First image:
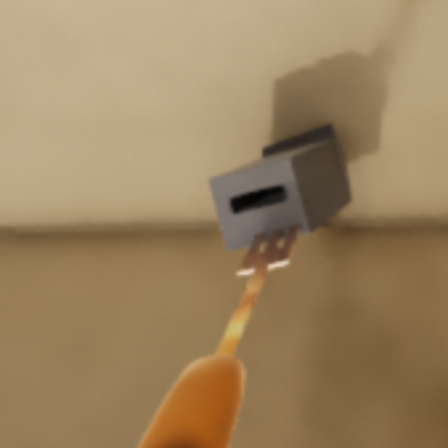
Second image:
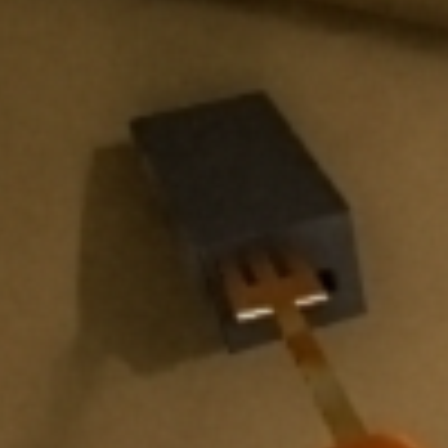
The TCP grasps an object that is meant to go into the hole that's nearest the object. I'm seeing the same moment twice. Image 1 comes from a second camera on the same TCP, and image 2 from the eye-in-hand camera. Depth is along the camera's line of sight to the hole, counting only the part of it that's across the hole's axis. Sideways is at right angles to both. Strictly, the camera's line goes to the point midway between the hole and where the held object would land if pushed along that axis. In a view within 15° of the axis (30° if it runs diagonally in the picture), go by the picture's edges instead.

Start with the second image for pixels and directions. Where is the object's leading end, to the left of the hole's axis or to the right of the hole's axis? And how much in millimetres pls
left, 1.6 mm

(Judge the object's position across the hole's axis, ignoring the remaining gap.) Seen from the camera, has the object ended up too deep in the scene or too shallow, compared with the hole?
Too shallow

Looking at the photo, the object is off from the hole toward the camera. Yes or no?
Yes

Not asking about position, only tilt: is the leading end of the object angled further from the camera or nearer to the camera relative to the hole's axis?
further

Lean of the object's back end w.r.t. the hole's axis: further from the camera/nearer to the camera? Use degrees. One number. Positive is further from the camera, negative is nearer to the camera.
-14
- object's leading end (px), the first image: x=278, y=230
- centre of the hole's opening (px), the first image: x=257, y=199
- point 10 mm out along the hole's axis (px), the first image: x=246, y=205
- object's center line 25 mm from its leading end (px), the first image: x=263, y=267
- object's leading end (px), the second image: x=255, y=253
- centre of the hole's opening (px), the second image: x=288, y=293
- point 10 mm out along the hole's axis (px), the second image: x=305, y=320
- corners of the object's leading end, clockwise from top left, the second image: x=214, y=259, x=293, y=241, x=295, y=247, x=216, y=266
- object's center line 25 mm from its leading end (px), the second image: x=281, y=299
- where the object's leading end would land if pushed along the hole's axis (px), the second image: x=253, y=251
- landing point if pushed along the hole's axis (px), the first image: x=280, y=229
